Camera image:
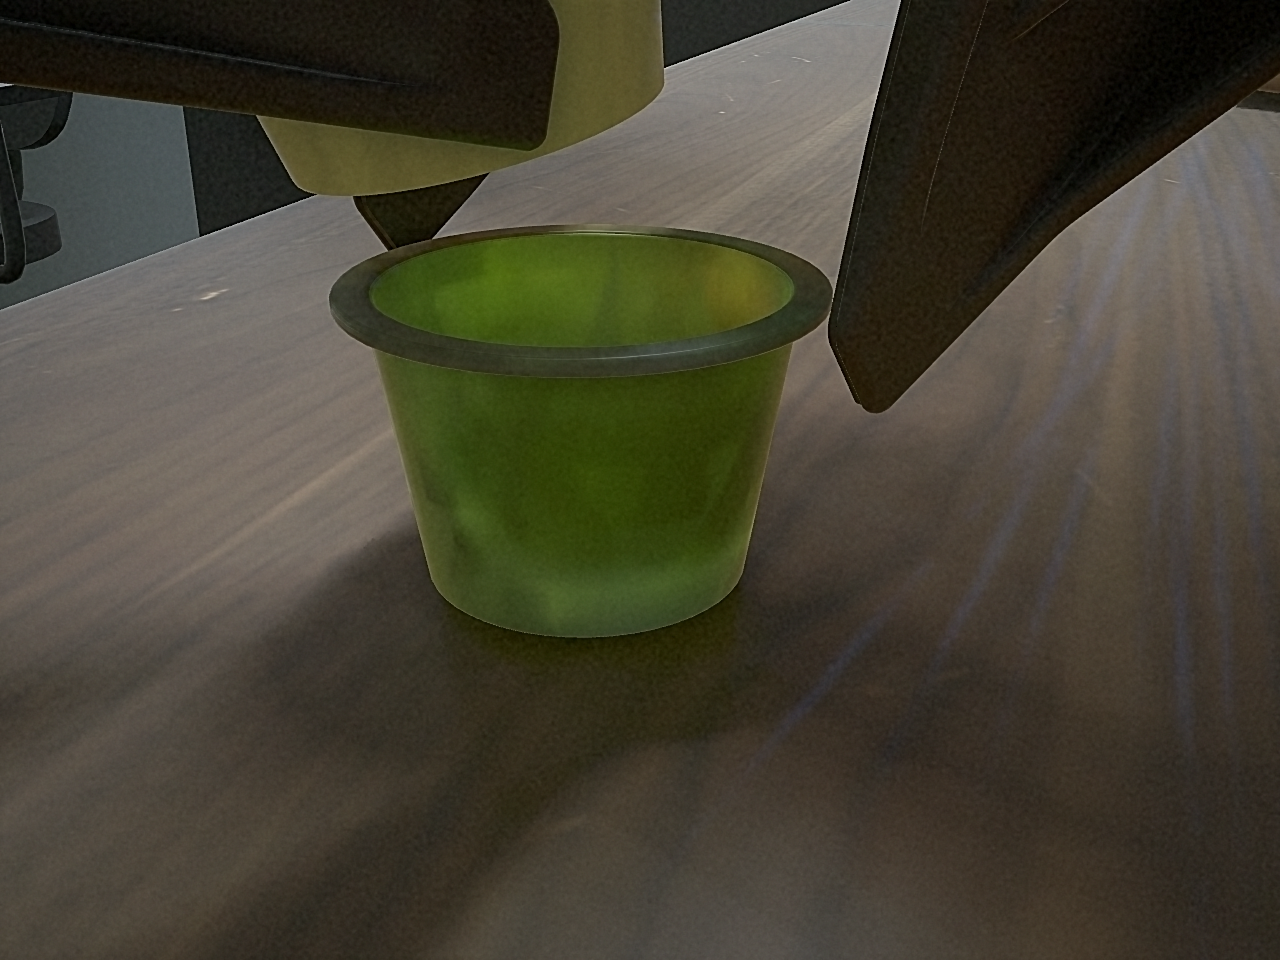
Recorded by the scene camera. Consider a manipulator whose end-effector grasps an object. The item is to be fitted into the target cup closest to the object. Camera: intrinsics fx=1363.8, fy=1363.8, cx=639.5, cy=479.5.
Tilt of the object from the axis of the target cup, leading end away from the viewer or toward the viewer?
away

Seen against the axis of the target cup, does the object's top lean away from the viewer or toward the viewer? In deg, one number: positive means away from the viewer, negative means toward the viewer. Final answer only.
-4

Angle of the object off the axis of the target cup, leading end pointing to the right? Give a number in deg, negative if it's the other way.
13

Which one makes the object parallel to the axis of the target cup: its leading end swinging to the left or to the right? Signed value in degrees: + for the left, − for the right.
13

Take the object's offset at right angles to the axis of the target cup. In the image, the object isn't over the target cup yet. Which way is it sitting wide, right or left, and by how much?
Left, 11 mm

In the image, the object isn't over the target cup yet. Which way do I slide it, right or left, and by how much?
Right, 11 mm

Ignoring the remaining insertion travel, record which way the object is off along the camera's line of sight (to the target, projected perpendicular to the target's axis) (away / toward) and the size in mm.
Away, 5 mm
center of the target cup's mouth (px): [582, 280]
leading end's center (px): [479, 127]
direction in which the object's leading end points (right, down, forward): [0.22, 0.86, 0.47]
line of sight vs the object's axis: 78°
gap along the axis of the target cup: 16 mm
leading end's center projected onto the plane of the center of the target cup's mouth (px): [485, 270]
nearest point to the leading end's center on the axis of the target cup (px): [580, 133]
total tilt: 14°
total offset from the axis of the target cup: 12 mm
